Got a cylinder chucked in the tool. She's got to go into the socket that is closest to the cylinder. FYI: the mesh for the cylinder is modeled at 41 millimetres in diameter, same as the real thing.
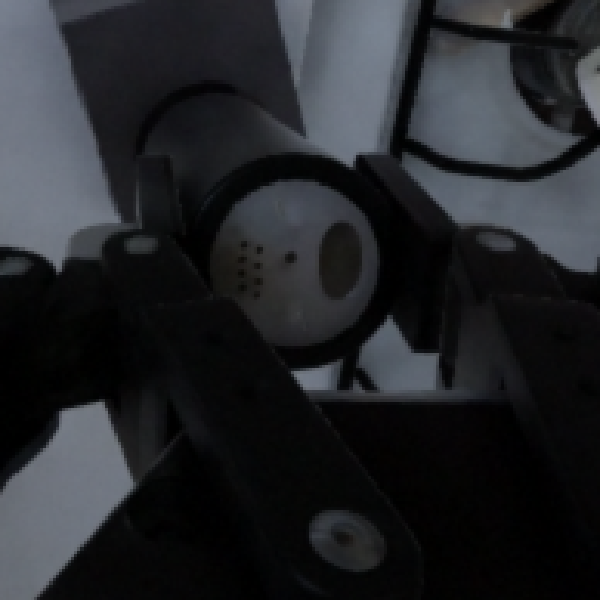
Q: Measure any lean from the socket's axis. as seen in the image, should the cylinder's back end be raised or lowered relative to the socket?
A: it should be lowered.
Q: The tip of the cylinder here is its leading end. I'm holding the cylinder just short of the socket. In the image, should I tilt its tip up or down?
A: Up
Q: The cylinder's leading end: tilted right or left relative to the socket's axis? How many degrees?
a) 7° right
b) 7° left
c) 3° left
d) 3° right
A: a
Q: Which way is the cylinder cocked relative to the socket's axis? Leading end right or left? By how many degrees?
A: 7° right
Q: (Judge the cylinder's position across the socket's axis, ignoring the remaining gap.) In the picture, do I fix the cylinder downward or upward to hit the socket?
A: Fix it downward in the picture.
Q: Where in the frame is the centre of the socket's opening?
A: (206, 153)
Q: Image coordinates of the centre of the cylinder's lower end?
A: (214, 164)
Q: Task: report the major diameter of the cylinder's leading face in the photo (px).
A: 145
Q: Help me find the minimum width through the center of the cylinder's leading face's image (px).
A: 142
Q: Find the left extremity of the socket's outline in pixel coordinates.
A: (134, 156)
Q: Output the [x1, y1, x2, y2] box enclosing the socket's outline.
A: [134, 81, 277, 221]
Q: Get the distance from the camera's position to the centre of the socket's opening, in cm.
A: 24.3 cm
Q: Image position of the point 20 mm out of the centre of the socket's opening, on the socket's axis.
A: (225, 176)
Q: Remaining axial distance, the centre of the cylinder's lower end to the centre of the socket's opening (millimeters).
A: 14.2 mm
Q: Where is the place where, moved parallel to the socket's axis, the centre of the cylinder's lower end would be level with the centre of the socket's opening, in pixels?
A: (202, 148)
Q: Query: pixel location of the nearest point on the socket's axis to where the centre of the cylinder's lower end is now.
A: (219, 169)
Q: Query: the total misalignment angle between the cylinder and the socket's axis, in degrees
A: 12
